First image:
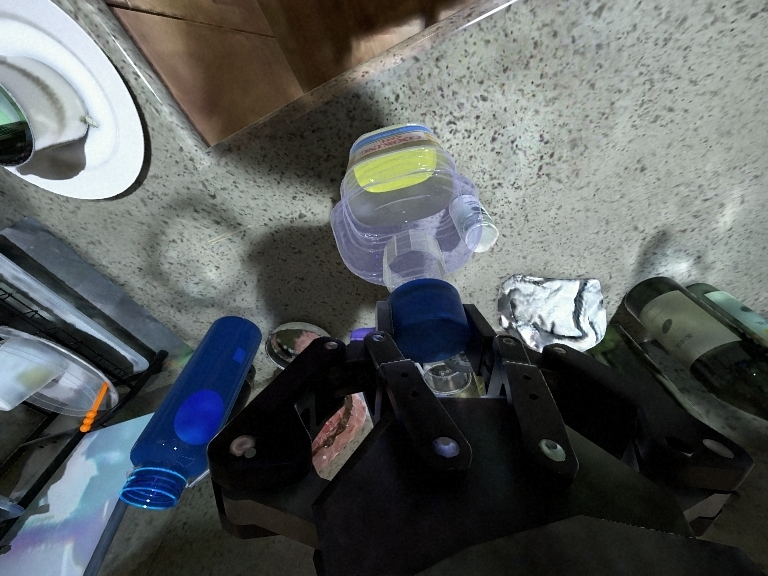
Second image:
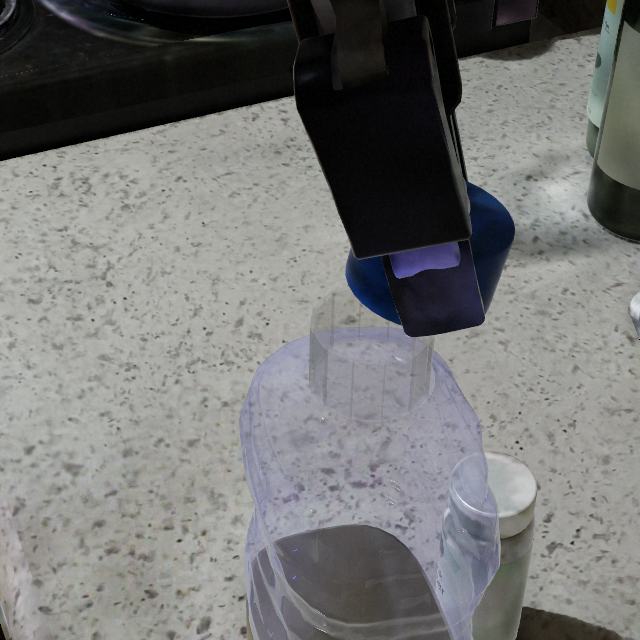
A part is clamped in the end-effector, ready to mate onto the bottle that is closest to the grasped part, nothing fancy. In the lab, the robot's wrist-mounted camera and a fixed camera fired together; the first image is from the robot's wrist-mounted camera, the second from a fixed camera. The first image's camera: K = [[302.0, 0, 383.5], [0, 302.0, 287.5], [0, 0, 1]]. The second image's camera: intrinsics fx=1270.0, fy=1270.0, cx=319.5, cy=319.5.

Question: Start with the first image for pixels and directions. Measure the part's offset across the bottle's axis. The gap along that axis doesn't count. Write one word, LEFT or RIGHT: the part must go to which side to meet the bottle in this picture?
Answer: LEFT
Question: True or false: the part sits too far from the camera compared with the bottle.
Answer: True
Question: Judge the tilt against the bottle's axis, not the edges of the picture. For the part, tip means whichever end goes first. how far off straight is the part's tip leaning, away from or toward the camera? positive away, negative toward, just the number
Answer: -11°
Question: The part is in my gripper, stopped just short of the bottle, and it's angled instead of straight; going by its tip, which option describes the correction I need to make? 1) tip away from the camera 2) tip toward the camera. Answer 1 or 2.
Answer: 1
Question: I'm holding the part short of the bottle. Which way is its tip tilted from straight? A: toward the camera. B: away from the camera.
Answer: A
